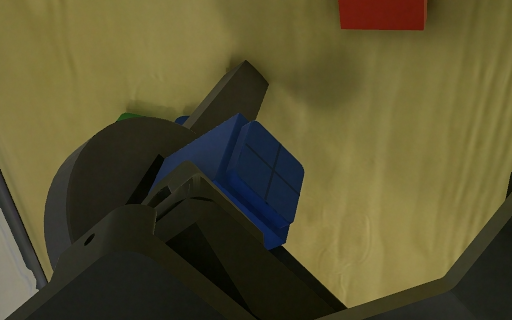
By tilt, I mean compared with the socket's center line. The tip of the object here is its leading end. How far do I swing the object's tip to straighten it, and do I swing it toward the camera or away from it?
5.5°, away from the camera
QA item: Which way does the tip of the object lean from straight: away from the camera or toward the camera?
The tip leans 5.5° toward the camera.
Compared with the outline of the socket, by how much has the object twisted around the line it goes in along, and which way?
Anticlockwise, 4.0°.
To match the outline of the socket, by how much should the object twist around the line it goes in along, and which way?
Clockwise, 4.0°.
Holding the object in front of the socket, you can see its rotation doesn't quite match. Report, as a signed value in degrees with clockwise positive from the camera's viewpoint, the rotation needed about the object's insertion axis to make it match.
+4.0 degrees
